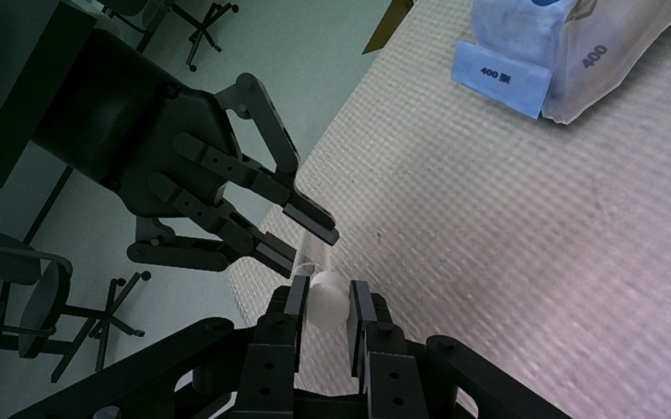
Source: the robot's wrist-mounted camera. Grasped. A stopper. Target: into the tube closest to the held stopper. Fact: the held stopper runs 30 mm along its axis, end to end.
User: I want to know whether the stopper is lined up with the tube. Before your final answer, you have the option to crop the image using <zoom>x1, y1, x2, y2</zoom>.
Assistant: <zoom>270, 250, 390, 370</zoom>
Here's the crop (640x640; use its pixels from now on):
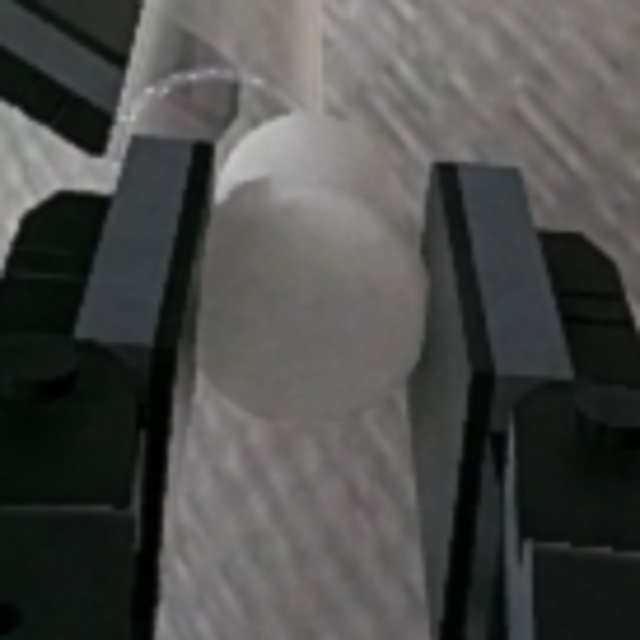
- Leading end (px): x=307, y=197
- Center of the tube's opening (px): x=215, y=174
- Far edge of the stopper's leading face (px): x=302, y=284
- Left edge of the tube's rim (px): x=118, y=169
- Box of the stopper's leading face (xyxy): [217, 109, 397, 284]
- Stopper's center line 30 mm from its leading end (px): x=307, y=311
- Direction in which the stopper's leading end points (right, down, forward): [-0.02, -0.10, 0.99]
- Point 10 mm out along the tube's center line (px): x=210, y=217
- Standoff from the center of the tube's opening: 1.2 mm
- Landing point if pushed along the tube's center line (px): x=307, y=192
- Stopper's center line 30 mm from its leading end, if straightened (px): x=307, y=347
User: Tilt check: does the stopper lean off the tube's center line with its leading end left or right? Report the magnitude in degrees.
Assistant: 0°
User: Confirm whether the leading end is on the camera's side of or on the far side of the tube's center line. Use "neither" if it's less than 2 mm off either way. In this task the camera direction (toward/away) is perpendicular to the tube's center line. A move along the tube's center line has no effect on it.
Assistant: neither
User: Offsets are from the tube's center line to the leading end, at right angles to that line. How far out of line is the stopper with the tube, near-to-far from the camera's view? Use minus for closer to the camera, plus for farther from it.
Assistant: +1.3 mm
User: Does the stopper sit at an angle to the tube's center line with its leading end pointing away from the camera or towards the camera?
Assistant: Away
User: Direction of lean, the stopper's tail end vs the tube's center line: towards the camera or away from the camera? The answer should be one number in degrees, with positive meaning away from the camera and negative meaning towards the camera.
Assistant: -5
